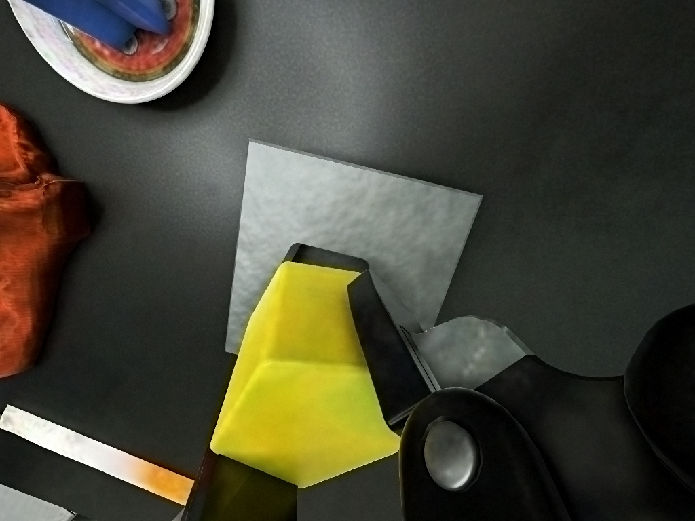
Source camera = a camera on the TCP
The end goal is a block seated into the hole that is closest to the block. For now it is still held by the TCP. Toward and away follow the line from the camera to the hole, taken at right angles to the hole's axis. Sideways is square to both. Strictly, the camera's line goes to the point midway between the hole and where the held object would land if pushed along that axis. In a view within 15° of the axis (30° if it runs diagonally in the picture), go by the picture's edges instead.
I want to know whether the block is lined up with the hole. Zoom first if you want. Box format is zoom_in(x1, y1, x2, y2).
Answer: zoom_in(140, 140, 480, 480)
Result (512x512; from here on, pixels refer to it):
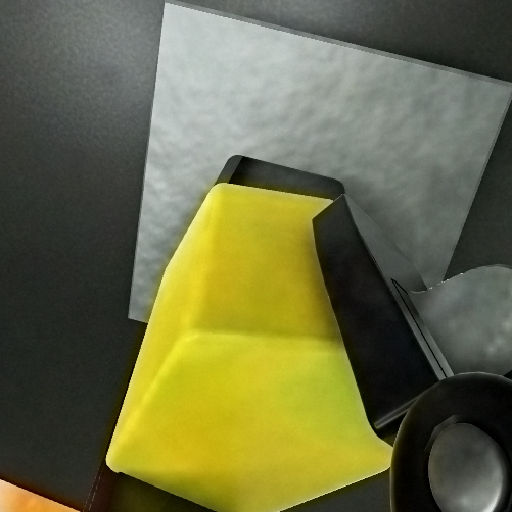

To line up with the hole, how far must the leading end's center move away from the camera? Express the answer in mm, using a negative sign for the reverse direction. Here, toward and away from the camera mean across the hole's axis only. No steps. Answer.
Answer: 0.4

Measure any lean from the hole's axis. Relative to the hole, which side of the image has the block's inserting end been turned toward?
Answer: Left

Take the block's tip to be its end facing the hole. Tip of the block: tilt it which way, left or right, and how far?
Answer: 15° to the right

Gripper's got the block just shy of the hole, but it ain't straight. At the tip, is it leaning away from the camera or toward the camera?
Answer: Toward
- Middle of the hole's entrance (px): [271, 238]
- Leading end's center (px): [262, 259]
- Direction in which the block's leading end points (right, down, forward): [-0.13, -0.43, 0.89]
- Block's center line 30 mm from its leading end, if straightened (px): [220, 353]
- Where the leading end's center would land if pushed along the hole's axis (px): [272, 236]
